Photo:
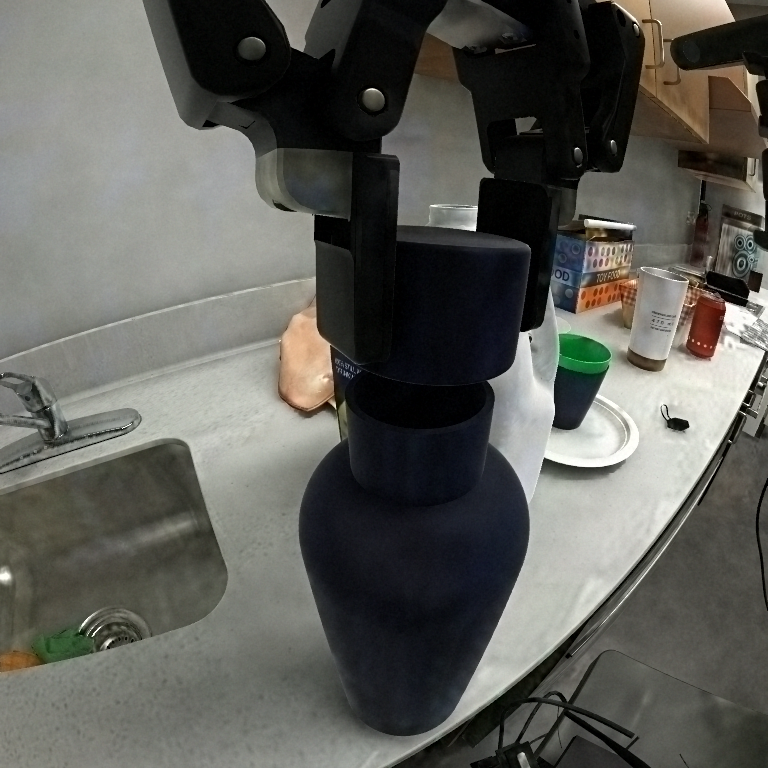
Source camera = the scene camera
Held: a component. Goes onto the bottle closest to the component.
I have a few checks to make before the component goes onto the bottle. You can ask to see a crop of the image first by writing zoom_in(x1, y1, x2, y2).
zoom_in(310, 180, 600, 470)
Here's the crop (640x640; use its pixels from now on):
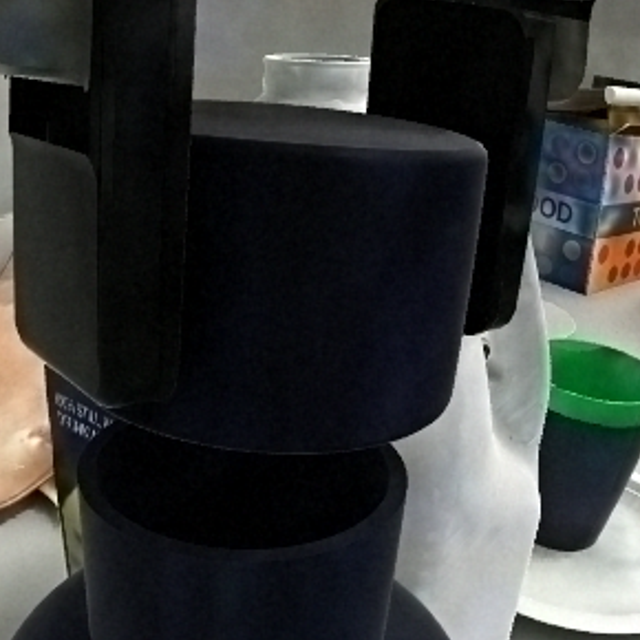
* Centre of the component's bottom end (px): (260, 368)
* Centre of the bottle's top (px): (242, 464)
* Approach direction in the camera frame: [0.02, 0.88, 0.48]
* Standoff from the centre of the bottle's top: 9.2 mm
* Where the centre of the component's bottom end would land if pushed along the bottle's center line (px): (257, 442)

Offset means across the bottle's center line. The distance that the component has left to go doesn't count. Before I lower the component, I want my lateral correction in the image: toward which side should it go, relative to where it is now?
The left.

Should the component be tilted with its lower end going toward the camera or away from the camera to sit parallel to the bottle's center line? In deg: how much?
Away, 2°

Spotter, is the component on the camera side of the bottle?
No

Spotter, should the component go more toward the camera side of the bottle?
Yes
